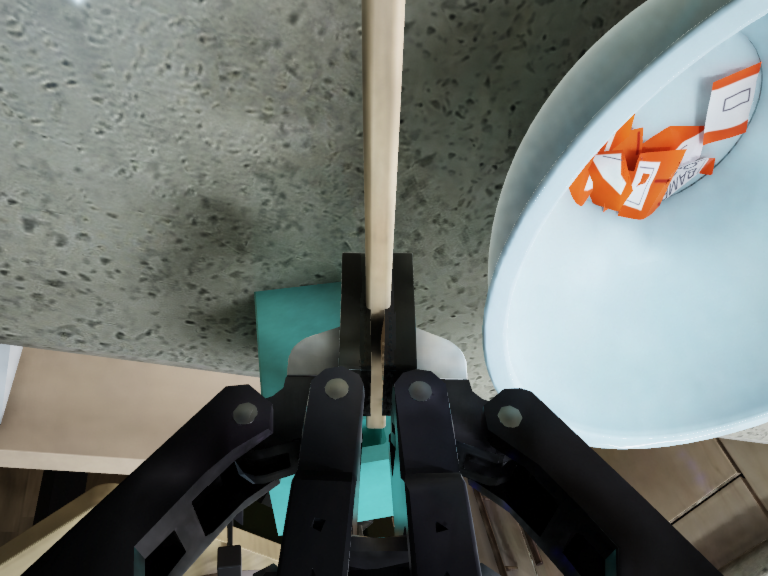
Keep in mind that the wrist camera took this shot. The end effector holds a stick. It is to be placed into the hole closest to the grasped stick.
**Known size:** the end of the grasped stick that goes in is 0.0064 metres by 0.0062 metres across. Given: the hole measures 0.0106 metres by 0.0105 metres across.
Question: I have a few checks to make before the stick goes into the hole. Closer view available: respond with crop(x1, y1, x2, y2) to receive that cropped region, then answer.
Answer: crop(330, 380, 460, 510)
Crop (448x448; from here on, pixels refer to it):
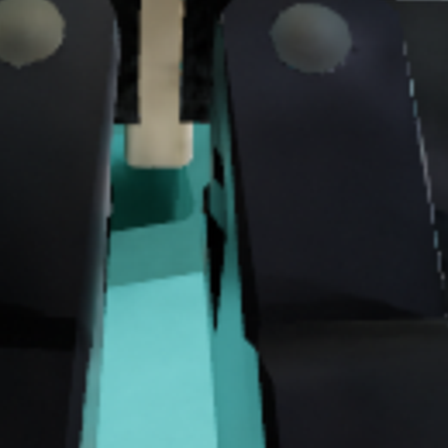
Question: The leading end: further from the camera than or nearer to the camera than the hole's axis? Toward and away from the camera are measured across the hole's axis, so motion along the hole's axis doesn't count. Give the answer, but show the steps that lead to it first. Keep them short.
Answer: Leading end at (157, 138), hole at (133, 179)
Gap along the axis ≈ 9.3 mm
Pushed straight in, it lands at (156, 193)
Its miss has a component of 13.5 px nearer to the camera
Scale that way ≈ 8.95 px/mm
Offset = 13.5 / 8.95 = 1.5 mm
Answer: nearer
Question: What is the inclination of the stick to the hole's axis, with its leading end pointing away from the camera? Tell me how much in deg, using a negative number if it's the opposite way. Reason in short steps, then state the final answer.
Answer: If it were straight, the stick would be seen about 34° from end-on
It's seen about 27° from end-on
Its rear end leans 34 - 27 = 7° nearer to the camera, so its leading end points further from the camera
Answer: 7
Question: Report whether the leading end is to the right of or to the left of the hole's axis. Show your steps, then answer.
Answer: Leading end at (157, 138), hole at (133, 179)
Gap along the axis ≈ 9.3 mm
Pushed straight in, it lands at (156, 193)
Its miss has a component of 22.6 px to the right
Scale that way ≈ 10.37 px/mm
Offset = 22.6 / 10.37 = 2.2 mm
Answer: right
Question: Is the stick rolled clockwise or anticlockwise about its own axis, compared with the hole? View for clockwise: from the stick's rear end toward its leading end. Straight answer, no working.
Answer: clockwise
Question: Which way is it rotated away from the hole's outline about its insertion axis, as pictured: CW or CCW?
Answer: CW
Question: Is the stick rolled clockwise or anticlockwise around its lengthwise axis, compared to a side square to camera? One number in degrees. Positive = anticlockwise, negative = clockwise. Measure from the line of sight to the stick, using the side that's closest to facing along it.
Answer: 2
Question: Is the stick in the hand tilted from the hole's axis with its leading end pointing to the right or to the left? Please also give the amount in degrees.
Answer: 0°
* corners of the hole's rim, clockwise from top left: (71, 142), (176, 126), (197, 218), (88, 235)
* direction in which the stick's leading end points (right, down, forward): [-0.02, 0.63, 0.78]
